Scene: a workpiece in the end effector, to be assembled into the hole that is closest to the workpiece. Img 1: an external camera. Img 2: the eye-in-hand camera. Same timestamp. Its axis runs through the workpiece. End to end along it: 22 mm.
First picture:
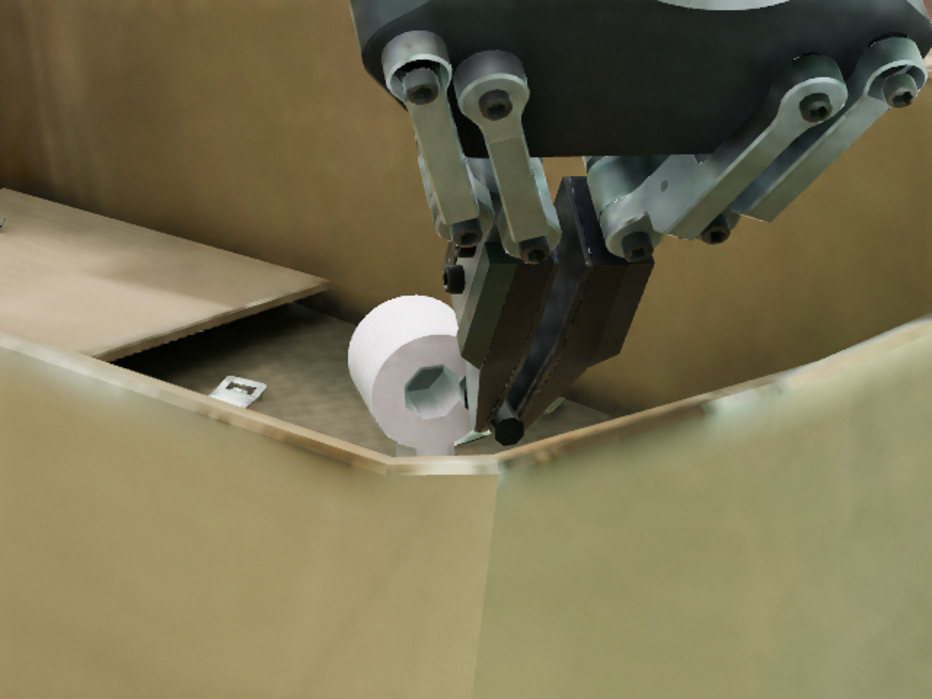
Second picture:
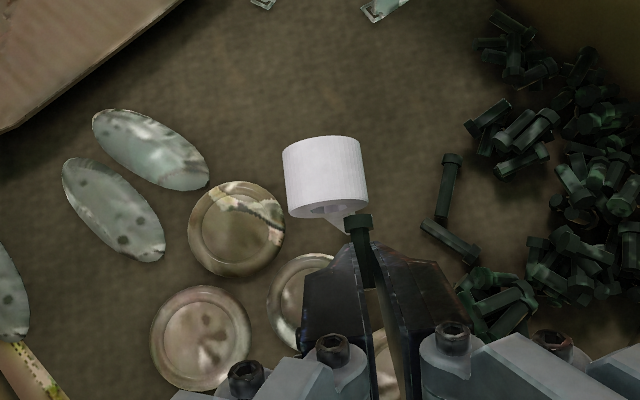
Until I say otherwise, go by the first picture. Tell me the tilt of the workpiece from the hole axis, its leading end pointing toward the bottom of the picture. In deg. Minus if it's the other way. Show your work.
Leading end at (480, 388)
20 mm back along its center line: (507, 428)
If it were straight, that would be at (509, 431)
The difference has a component of 3.3 px toward the top of the picture
At about 4.81 px/mm, that's 3.3 / 4.81 = 0.7 mm
Its rear end leans asin(0.7 / 20) = 2° that way, so its leading end points toward the bottom of the picture
Answer: 2
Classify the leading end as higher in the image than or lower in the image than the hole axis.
higher
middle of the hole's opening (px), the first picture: (432, 392)
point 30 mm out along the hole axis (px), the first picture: (473, 458)
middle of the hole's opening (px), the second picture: (328, 209)
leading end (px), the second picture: (357, 217)
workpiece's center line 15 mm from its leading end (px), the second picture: (363, 266)
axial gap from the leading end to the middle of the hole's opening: 4.2 mm
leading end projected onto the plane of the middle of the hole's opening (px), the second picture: (355, 203)
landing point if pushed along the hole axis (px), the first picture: (475, 379)
